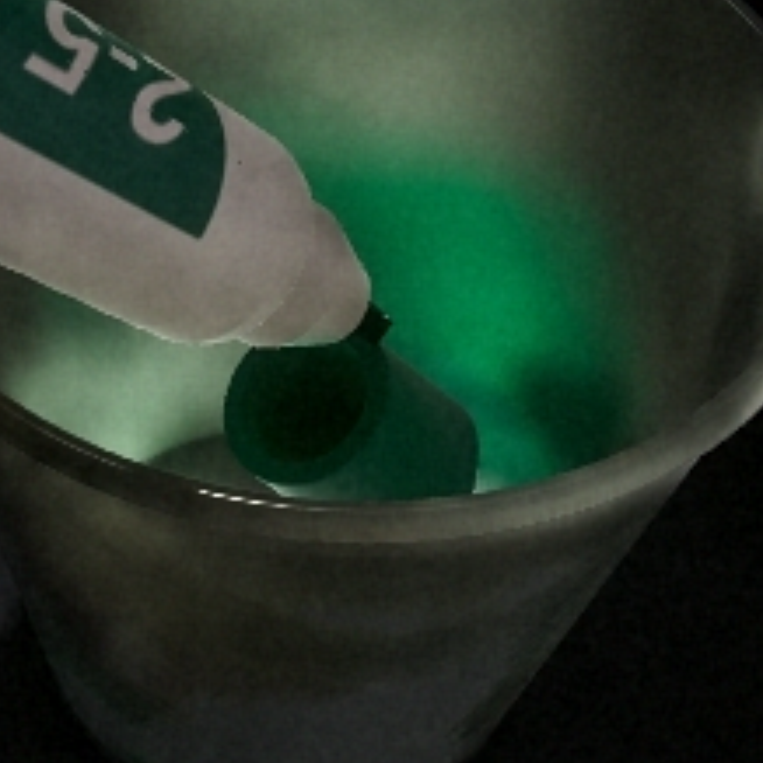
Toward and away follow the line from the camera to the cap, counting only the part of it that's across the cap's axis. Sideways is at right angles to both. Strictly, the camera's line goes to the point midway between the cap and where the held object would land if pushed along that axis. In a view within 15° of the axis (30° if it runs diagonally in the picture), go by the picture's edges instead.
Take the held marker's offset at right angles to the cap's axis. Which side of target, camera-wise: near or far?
Near.
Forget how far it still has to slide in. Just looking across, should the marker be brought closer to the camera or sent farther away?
farther away
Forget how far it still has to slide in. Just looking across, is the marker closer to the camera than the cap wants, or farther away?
closer
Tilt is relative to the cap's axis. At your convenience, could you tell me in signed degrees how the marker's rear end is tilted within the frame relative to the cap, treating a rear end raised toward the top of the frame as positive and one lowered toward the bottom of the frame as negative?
-10°
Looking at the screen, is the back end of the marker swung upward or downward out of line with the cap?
downward
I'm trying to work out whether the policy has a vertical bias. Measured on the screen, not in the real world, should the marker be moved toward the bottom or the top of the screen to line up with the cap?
Bottom
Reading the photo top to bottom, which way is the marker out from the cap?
Toward the top
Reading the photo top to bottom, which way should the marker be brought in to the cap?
Toward the bottom
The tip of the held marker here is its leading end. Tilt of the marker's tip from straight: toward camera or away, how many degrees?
Toward, 6°
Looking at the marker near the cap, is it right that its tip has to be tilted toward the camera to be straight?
No
